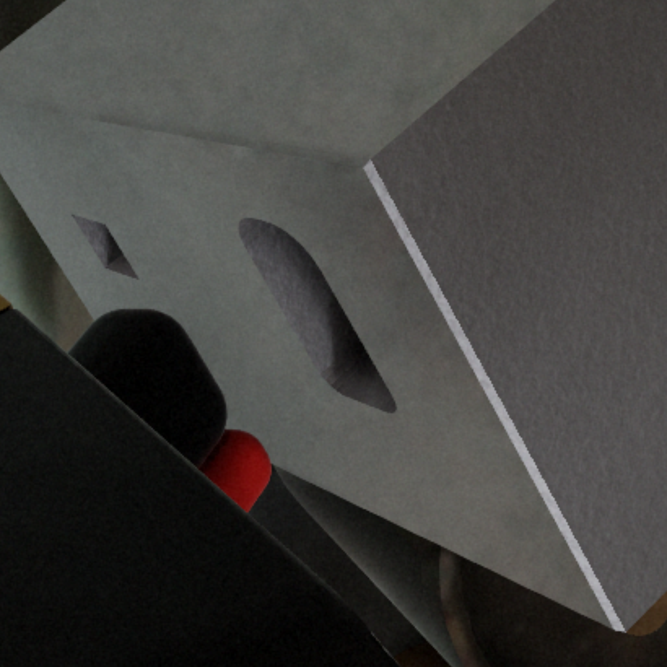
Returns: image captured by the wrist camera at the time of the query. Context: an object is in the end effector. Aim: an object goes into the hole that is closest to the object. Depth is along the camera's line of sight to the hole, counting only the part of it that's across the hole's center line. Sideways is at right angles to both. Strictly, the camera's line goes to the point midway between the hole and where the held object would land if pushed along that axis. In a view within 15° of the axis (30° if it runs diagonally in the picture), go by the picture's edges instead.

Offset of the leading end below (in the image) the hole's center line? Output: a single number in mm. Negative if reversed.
-2.2
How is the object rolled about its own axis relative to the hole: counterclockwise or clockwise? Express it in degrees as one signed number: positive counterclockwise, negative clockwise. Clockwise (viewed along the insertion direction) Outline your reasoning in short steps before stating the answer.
Across its leading end, its midline runs from (144, 296) to (244, 464)
Matched to the hole, that would run from (142, 296) to (246, 464)
So it's rolled about 1° clockwise
=> -1
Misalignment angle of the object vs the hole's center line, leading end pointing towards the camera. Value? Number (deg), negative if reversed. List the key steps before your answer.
If it were straight, the object would be seen about 73° from end-on
It's seen about 58° from end-on
Its rear end leans 73 - 58 = 15° closer to the camera, so its leading end points farther from the camera
=> -15
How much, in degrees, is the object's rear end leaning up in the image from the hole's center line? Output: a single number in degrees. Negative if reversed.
-10
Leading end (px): (195, 382)
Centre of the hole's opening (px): (313, 314)
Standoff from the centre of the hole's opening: 11.8 mm
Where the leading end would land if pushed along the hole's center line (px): (294, 296)
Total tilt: 19°
